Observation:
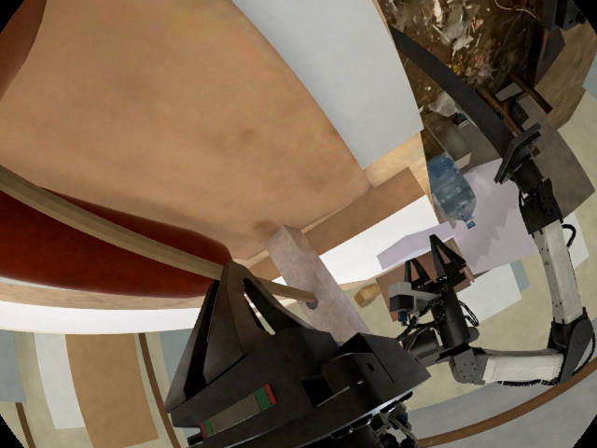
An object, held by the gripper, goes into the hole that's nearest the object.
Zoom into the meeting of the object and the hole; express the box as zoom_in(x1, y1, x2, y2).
zoom_in(280, 260, 380, 360)
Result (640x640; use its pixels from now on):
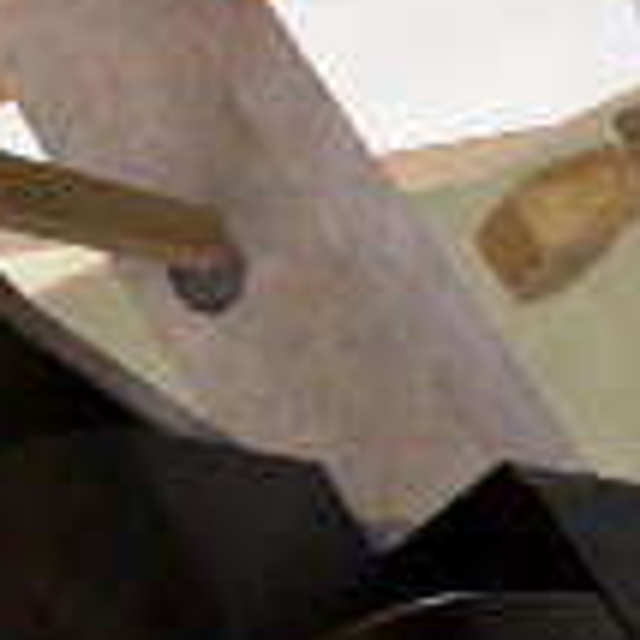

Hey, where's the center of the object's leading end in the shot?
(200, 239)

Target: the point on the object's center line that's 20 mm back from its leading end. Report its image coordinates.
(110, 217)

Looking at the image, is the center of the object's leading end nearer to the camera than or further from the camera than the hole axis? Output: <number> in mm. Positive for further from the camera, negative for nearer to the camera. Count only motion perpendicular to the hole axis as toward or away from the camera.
-6.2

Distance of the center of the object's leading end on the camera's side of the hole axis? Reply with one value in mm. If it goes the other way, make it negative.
+6.2

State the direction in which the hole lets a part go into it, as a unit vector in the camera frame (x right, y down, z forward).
[0.54, 0.17, 0.82]

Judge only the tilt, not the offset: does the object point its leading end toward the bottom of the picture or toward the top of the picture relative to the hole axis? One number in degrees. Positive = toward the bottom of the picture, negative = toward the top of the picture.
+13

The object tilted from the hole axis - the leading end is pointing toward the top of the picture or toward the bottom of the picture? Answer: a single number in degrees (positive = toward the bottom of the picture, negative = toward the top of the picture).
+13

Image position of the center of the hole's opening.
(206, 270)

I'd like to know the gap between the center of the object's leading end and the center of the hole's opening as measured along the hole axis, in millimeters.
10.6

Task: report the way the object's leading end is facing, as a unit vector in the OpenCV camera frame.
[0.58, 0.37, 0.73]
